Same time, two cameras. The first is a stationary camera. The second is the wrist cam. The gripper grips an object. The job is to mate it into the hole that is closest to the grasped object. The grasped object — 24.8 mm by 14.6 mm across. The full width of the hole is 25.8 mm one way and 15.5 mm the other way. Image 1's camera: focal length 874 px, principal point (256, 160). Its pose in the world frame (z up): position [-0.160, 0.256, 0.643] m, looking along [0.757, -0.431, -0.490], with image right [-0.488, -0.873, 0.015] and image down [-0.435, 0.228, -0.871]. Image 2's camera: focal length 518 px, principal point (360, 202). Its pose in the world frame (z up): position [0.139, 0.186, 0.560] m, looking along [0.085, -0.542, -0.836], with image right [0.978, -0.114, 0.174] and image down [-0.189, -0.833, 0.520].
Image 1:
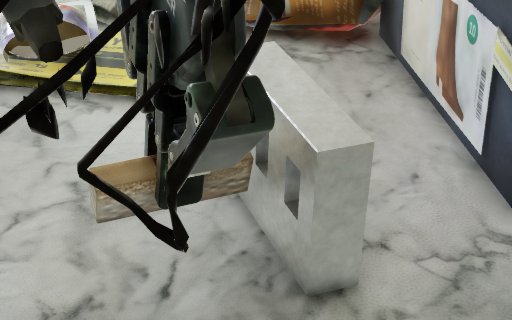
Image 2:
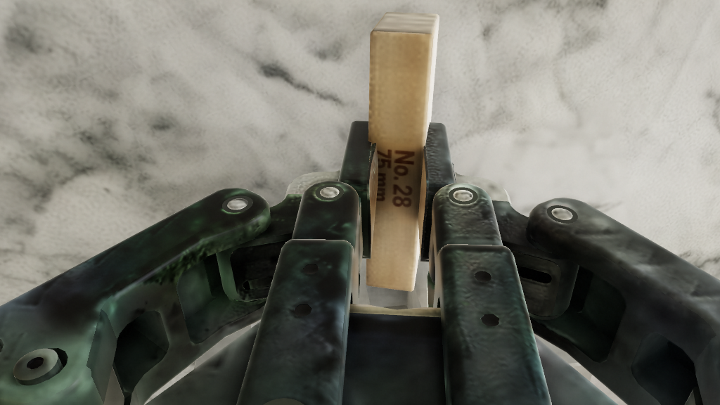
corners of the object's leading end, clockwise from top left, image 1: (243, 136), (254, 158), (248, 191), (238, 169)
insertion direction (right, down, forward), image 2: [-0.02, 0.85, 0.53]
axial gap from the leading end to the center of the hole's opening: 0.007 m
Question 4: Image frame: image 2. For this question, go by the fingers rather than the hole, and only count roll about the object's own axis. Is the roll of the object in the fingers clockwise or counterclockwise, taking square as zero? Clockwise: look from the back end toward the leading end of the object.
clockwise
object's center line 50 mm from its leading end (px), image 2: (402, 116)
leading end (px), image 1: (246, 164)
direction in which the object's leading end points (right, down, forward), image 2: [-0.01, 0.86, 0.50]
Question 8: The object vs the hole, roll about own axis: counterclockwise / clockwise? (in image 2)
clockwise
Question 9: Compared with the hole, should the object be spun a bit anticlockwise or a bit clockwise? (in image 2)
anticlockwise
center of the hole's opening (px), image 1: (261, 148)
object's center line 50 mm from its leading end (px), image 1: (145, 185)
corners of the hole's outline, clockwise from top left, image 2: (363, 276), (409, 272), (428, 328), (376, 333)
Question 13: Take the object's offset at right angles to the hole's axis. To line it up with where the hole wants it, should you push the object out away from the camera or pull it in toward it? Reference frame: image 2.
Pull in
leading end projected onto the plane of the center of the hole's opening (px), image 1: (260, 161)
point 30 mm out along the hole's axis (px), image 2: (399, 220)
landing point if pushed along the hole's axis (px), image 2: (393, 283)
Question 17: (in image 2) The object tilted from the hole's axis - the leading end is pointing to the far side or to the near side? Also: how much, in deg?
near side, 1.3°
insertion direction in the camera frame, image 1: [0.93, -0.17, 0.33]
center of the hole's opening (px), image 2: (394, 300)
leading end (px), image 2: (394, 265)
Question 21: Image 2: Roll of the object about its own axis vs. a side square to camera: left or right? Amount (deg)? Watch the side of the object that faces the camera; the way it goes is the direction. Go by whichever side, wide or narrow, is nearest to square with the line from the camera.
left, 5.7°
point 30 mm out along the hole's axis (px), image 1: (202, 159)
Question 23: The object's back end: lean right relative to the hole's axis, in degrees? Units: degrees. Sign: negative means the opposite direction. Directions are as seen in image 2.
-0.6
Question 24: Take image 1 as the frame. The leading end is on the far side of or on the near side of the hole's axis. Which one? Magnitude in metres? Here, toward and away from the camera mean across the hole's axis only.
far side, 0.006 m
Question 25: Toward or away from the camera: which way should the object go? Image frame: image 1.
Toward the camera
